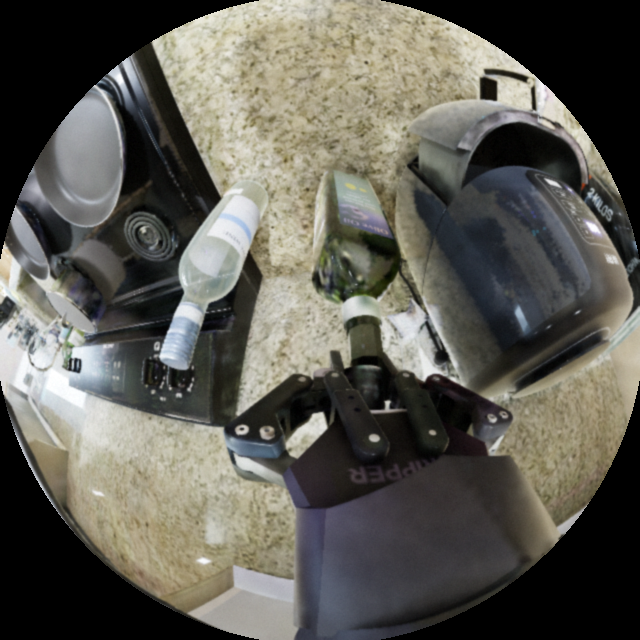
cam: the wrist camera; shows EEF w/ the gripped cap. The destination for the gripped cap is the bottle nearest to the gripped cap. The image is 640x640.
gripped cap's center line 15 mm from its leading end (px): [362, 393]
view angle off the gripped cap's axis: 72°
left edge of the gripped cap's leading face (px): [339, 374]
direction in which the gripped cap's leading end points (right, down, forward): [0.02, -0.85, 0.52]
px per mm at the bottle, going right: 1.4
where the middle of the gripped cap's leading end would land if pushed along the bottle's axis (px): [360, 363]
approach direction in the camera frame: [0.01, -0.82, 0.57]
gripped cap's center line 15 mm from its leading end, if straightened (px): [362, 392]
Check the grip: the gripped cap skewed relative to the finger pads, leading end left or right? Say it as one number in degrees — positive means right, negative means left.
0
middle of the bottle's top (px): [366, 362]
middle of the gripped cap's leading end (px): [361, 372]
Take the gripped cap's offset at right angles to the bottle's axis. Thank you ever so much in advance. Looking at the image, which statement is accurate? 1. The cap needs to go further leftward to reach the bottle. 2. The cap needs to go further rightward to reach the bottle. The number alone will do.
2
